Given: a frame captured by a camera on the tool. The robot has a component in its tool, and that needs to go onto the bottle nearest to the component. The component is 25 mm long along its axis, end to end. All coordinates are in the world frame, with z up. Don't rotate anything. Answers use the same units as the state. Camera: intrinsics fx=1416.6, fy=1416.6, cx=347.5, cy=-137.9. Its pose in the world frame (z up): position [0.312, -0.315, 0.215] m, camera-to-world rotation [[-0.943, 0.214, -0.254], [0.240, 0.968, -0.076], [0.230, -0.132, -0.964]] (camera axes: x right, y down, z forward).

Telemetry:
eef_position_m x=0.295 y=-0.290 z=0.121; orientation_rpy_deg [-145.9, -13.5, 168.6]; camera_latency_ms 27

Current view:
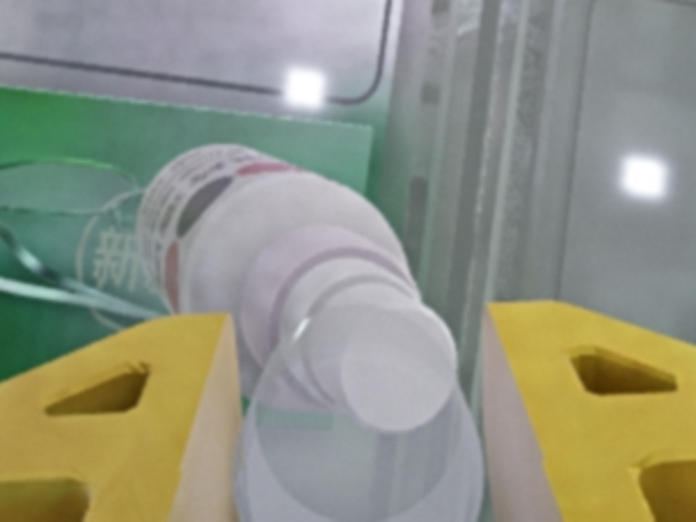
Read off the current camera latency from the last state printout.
27 ms

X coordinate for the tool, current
0.295 m

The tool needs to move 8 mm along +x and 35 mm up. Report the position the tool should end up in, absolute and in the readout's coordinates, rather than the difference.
x=0.303 y=-0.290 z=0.156
